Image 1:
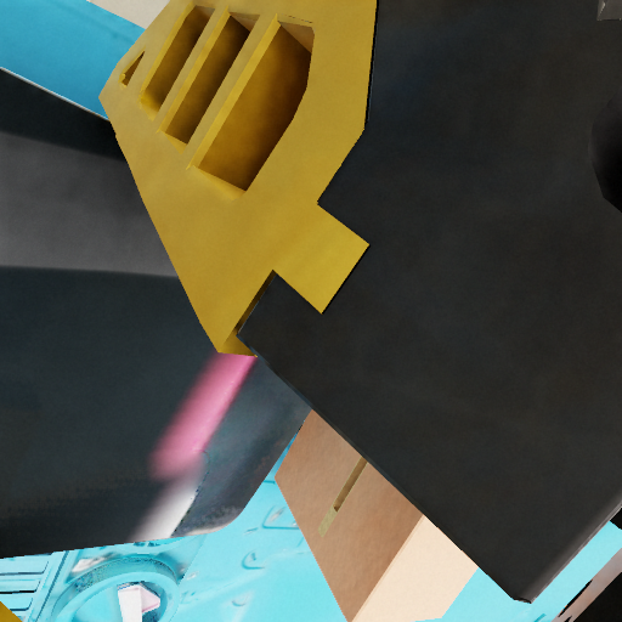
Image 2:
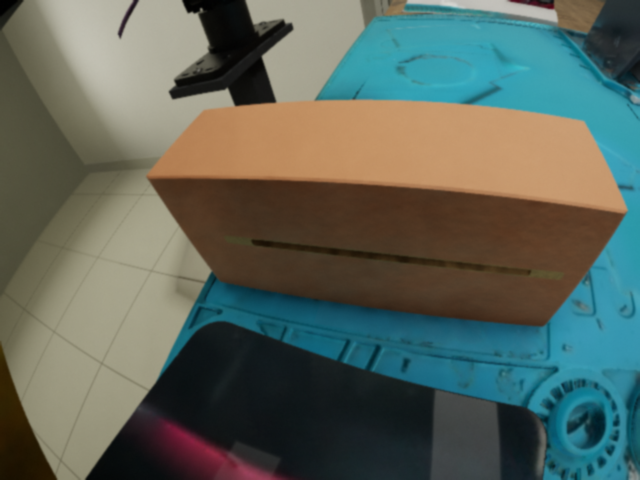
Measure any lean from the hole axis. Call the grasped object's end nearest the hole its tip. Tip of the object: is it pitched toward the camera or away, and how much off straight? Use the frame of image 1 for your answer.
Away, 14°

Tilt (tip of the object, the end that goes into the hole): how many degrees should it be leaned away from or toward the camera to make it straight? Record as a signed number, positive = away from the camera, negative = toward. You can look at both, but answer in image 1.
-14°

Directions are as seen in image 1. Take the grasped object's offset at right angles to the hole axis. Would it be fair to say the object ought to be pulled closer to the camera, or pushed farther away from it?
pushed

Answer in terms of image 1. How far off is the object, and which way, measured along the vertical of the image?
5 mm toward the bottom
